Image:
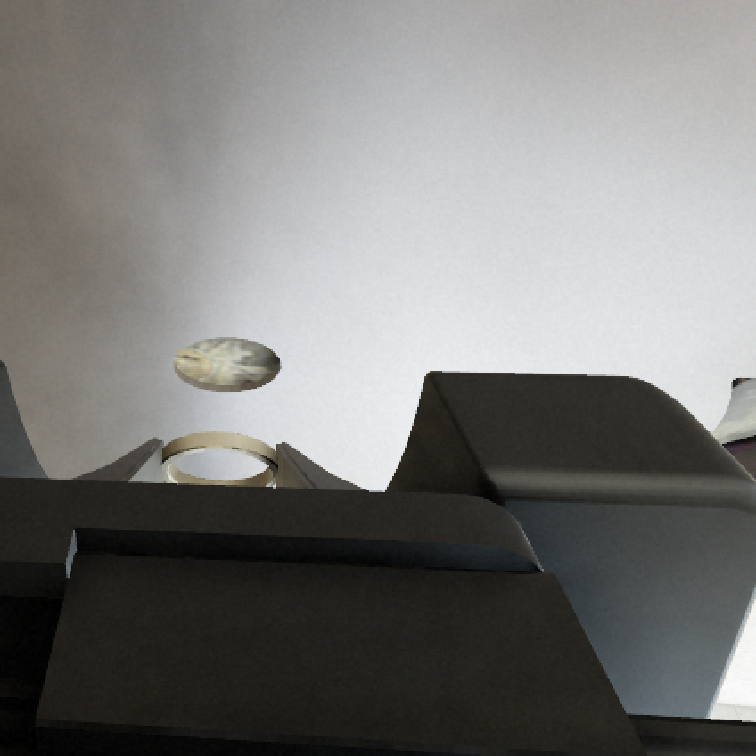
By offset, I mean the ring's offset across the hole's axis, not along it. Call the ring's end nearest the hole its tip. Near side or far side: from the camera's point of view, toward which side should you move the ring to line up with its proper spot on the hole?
Near side
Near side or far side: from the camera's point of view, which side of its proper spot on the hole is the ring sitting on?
Far side
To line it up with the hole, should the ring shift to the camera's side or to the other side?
the camera's side
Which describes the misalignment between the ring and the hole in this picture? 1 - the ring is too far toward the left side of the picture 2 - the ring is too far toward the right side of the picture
1
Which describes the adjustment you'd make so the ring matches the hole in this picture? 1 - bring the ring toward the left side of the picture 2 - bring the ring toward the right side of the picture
2
